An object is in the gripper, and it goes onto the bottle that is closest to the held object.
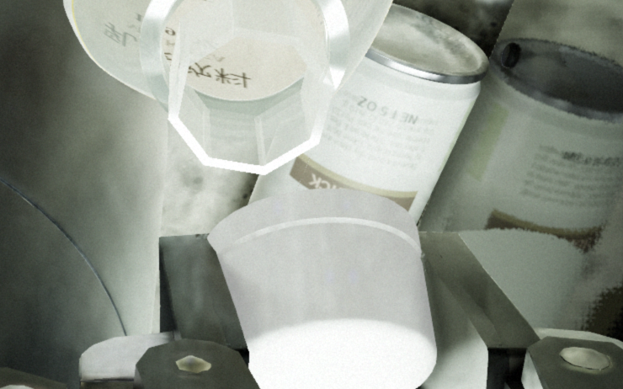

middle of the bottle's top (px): (250, 103)
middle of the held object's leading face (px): (309, 244)
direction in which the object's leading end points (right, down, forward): [-0.02, -0.84, 0.54]
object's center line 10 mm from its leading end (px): (317, 309)
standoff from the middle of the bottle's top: 15.2 mm
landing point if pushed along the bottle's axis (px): (299, 189)
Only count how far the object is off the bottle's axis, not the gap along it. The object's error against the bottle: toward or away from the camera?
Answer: Away
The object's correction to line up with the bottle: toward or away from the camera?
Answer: Toward
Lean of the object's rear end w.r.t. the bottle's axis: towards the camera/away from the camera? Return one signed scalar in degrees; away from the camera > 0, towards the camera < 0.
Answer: 28
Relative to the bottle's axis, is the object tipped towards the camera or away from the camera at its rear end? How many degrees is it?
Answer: away, 28°
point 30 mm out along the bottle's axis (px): (262, 210)
